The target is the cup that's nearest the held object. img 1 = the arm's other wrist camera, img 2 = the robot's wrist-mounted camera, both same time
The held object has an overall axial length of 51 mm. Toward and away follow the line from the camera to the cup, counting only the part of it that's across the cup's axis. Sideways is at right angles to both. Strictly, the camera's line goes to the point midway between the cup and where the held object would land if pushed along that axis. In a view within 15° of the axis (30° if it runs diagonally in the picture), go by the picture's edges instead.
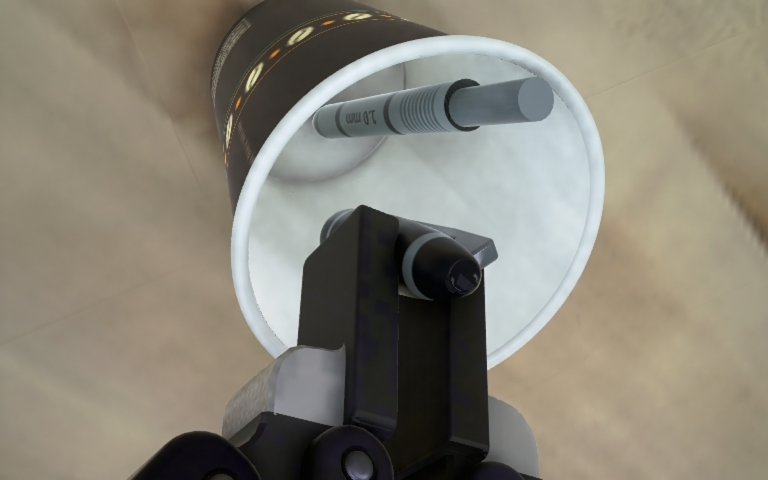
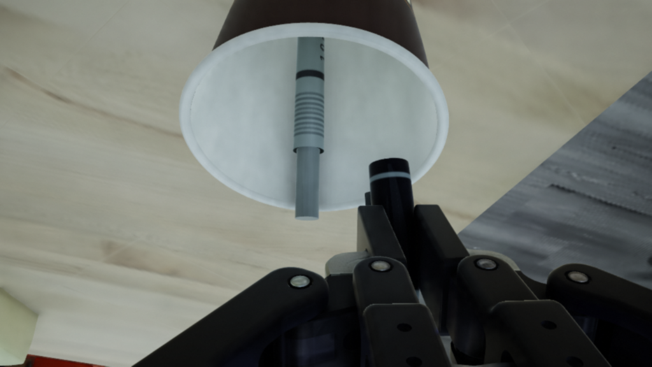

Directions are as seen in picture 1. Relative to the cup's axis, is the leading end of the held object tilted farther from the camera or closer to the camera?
farther

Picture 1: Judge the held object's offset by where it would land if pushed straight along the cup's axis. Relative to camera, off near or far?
Near

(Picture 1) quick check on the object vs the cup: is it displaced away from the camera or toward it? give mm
toward the camera, 19.3 mm

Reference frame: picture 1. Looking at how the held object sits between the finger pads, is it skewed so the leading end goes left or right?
right

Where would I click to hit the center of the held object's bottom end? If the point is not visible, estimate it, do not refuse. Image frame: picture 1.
x=349, y=239

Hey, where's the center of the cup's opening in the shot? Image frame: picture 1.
x=431, y=235

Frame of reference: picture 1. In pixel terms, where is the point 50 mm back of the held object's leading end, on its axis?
x=463, y=275

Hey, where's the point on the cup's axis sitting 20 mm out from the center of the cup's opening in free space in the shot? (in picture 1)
x=468, y=280

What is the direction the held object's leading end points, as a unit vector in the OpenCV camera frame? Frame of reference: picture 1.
[-0.37, -0.10, 0.92]

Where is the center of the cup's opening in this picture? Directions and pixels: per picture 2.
x=314, y=137

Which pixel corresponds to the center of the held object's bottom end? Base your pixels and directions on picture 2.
x=388, y=164

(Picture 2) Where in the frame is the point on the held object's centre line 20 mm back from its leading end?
x=394, y=226

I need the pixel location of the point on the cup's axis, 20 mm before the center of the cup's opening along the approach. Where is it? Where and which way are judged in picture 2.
x=311, y=186

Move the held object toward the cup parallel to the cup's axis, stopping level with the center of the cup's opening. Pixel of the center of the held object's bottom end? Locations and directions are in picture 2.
x=387, y=136

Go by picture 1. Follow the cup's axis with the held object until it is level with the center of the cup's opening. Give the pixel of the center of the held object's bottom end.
x=333, y=214
